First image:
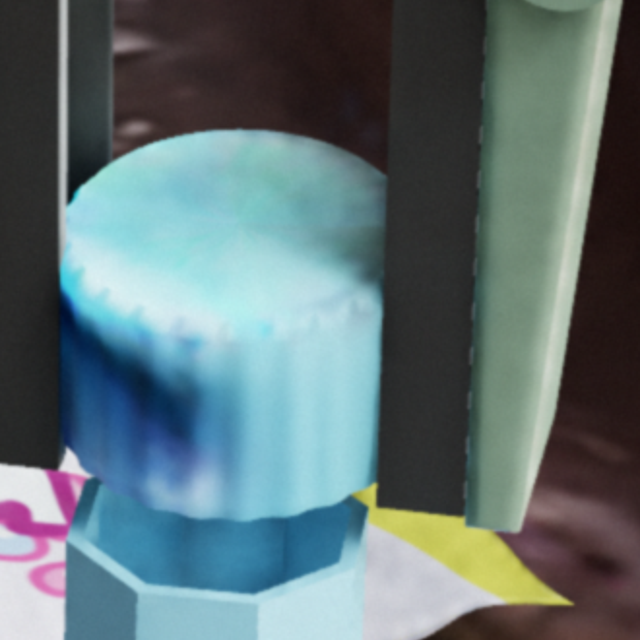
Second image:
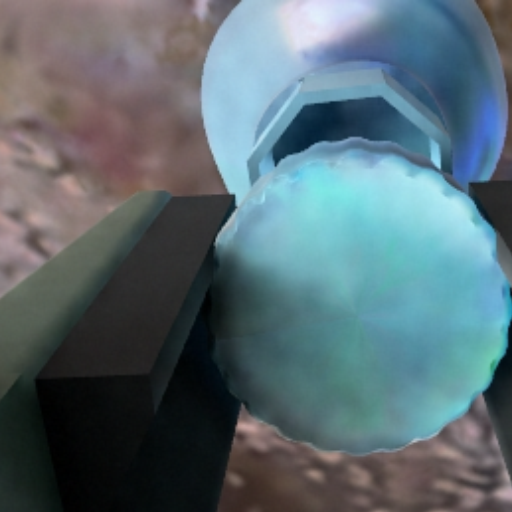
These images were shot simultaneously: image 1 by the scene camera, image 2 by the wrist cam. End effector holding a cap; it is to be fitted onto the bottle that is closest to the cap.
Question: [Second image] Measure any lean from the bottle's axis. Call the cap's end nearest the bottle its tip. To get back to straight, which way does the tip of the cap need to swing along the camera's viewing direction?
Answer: Toward the camera

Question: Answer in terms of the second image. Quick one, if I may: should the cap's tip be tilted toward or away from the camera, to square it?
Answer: Toward

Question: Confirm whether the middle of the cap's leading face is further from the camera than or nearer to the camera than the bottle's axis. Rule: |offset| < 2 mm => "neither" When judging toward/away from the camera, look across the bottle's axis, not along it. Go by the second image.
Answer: further

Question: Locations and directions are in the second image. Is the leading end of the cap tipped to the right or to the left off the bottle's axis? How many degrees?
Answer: 1° left
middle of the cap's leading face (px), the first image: [238, 411]
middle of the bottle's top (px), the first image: [217, 523]
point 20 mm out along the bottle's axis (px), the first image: [224, 318]
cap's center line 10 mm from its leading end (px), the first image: [237, 316]
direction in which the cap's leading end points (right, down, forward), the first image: [0.04, 0.80, 0.60]
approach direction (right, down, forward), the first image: [0.00, 0.86, 0.51]
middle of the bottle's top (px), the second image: [353, 192]
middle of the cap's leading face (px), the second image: [356, 273]
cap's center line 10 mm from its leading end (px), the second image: [357, 293]
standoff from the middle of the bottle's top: 6.4 mm
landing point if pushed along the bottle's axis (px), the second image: [356, 256]
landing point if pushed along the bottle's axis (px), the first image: [235, 475]

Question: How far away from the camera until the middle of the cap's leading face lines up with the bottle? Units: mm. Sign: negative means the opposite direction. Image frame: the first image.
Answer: -8.2

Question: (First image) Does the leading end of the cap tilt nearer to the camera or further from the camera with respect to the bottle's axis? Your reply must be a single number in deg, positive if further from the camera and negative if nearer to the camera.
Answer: 7
